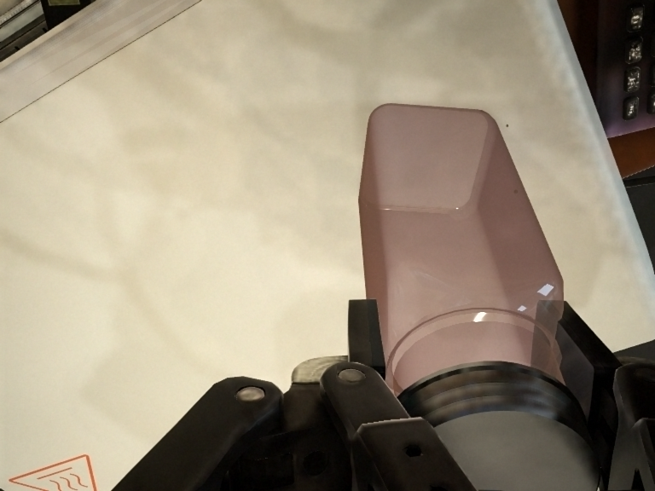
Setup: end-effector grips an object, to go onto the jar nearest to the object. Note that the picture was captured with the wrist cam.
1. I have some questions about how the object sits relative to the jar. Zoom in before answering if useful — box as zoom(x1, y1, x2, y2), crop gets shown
zoom(295, 131, 655, 491)
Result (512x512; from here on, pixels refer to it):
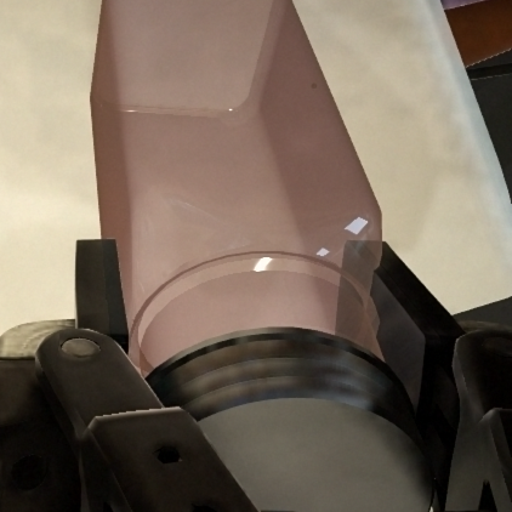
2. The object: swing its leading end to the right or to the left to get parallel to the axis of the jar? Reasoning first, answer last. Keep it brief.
Leading end at (261, 440)
10 mm back along its center line: (273, 495)
If it were straight, that would be at (272, 501)
The difference has a component of 2.8 px to the right
At about 7.27 px/mm, that's 2.8 / 7.27 = 0.4 mm
Its rear end leans asin(0.4 / 10) = 2° that way, so its leading end points to the left
=> Right
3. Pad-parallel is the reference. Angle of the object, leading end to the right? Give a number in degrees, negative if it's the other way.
+1
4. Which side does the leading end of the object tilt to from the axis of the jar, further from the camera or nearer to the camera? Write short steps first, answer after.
If it were straight, the object would be seen about 56° from end-on
It's seen about 48° from end-on
Its rear end leans 56 - 48 = 8° nearer to the camera, so its leading end points further from the camera
=> Further
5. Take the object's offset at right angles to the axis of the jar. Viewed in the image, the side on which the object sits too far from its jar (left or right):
Left
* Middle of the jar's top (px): (268, 406)
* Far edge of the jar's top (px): (279, 475)
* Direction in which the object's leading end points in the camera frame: [0.03, -0.51, 0.86]
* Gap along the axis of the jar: 5.5 mm
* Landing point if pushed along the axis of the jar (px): (256, 409)
